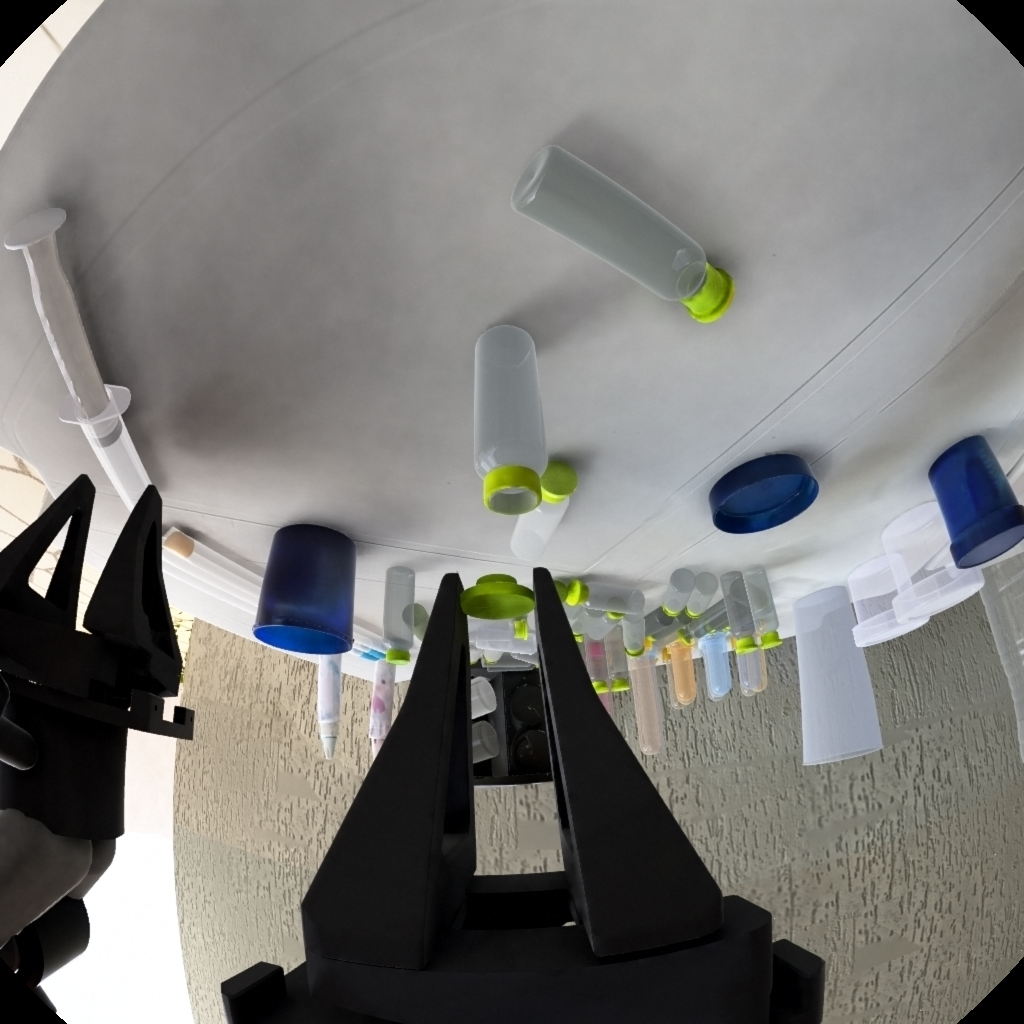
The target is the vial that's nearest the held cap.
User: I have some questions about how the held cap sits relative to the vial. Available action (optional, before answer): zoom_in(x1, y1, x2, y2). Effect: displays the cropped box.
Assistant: zoom_in(390, 430, 590, 630)
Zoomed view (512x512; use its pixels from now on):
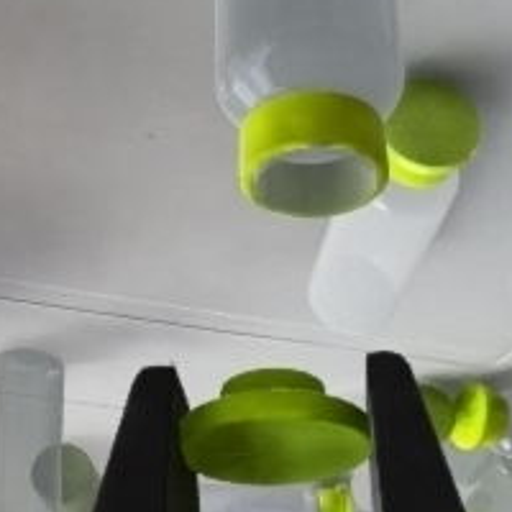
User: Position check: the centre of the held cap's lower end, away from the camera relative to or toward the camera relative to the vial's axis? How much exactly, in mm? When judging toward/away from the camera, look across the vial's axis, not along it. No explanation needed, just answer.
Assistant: 5 mm away
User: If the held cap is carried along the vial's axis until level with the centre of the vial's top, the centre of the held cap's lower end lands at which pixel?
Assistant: (266, 212)
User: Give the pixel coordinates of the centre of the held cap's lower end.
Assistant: (272, 388)
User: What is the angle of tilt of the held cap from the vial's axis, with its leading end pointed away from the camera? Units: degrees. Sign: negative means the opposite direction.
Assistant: 2
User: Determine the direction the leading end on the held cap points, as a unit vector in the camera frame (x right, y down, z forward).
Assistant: [-0.05, -0.85, 0.53]
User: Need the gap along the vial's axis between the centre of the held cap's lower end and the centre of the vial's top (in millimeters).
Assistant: 19
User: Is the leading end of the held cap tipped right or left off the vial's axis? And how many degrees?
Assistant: 0°
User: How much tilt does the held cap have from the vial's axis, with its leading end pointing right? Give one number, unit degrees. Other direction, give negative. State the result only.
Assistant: 0
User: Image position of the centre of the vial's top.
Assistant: (315, 183)
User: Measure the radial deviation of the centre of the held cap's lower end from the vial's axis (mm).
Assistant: 7
